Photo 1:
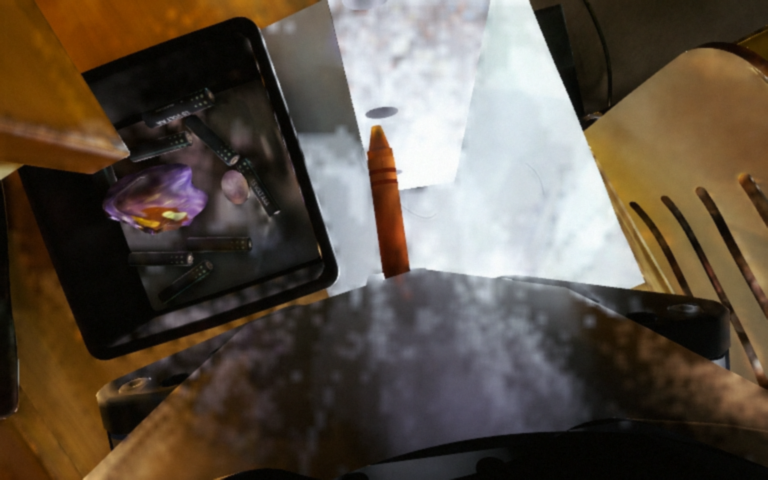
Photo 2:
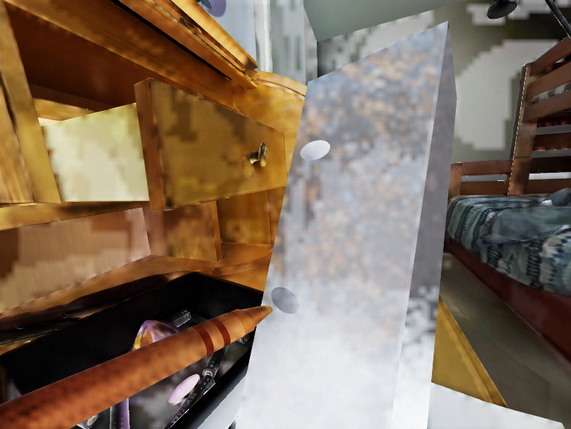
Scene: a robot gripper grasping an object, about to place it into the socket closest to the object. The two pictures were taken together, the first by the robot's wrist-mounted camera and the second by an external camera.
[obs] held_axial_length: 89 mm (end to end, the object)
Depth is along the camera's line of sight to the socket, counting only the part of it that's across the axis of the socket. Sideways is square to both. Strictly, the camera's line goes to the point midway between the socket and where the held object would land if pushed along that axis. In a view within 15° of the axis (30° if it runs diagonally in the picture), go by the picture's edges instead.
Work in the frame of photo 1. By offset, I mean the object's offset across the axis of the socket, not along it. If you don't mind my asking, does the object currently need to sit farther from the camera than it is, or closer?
closer

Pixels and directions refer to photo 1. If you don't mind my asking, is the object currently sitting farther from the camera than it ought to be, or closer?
farther

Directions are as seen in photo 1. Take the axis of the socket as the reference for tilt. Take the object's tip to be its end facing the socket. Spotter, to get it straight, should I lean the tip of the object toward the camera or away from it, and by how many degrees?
Away from the camera, 13.6°

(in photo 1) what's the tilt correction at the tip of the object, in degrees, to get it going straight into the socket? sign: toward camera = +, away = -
-13.6°
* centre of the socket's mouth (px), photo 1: (381, 112)
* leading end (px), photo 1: (376, 125)
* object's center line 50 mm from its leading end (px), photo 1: (392, 240)
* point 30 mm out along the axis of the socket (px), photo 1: (391, 176)
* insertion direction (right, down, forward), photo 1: [-0.13, -0.94, 0.30]
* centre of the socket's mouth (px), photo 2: (284, 299)
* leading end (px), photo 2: (269, 308)
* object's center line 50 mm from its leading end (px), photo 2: (72, 398)
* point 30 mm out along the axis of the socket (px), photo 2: (208, 309)
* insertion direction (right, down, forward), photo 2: [0.66, 0.21, 0.72]
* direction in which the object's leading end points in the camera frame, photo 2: [0.70, -0.02, 0.72]
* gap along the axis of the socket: 3.4 mm
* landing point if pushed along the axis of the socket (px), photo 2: (276, 307)
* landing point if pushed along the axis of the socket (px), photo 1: (375, 119)

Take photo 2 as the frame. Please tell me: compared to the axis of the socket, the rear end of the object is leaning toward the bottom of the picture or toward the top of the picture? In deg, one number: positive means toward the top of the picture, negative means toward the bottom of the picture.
-11.9

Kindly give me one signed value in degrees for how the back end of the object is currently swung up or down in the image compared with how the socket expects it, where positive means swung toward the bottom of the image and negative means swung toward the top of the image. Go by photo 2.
+11.9°
